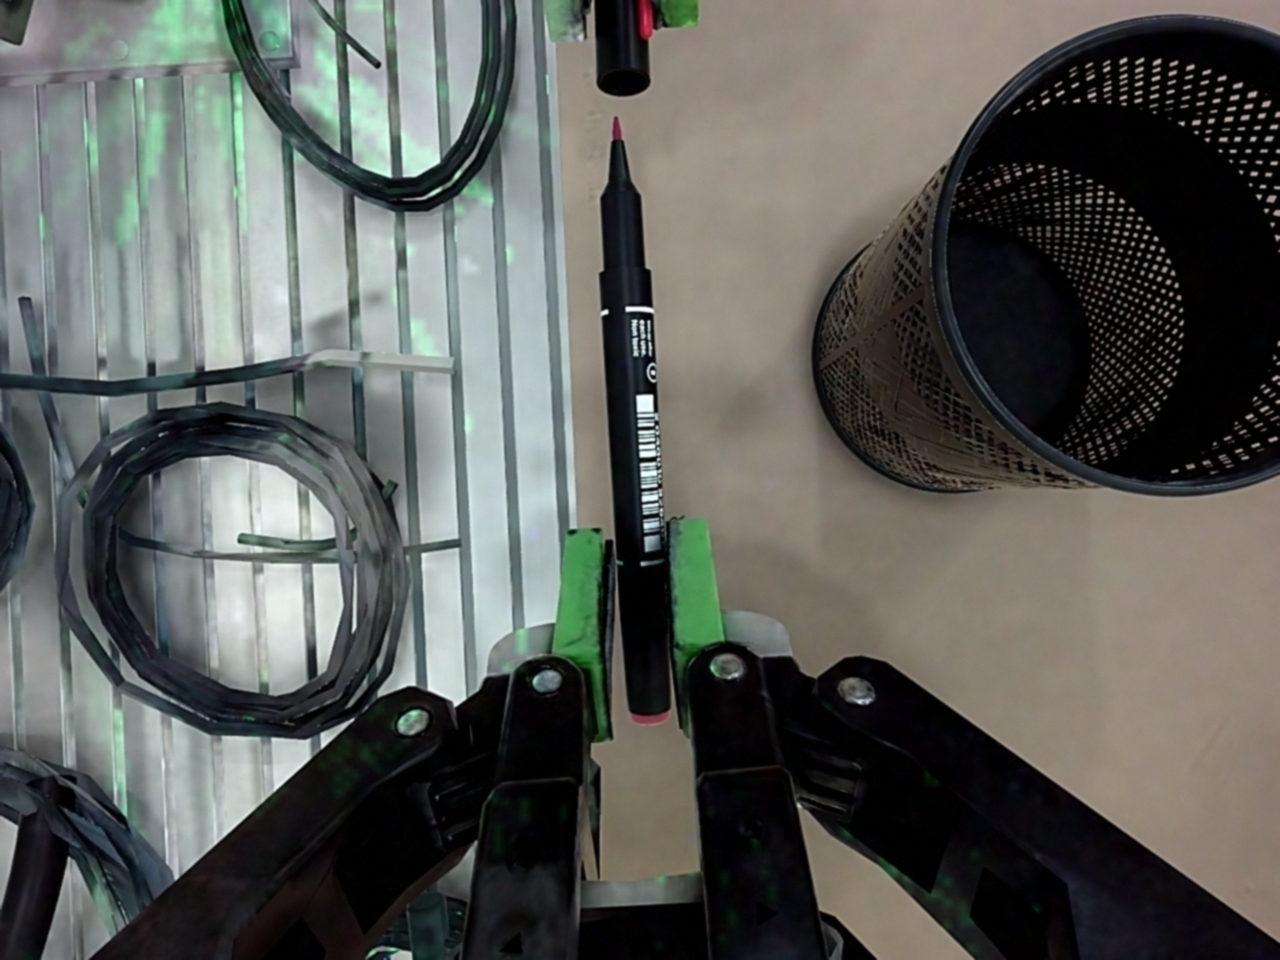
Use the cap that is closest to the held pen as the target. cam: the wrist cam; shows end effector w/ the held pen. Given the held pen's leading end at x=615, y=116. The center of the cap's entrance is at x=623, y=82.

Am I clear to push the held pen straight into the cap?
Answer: Not yet. Swing the held pen's back end 4.3 degrees to the near side, pivoting on its leading end. Move the held pen 1.9 mm to the near side. Then push it straight in.
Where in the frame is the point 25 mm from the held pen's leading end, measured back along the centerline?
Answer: x=623, y=242
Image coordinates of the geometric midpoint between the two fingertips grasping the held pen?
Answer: x=642, y=568
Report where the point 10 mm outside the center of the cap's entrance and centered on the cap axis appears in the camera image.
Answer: x=625, y=133
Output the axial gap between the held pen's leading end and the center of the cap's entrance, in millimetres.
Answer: 5.6
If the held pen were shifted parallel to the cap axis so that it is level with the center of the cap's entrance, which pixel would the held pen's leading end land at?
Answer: x=614, y=88
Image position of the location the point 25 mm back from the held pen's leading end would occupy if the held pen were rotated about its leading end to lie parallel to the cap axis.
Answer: x=620, y=240
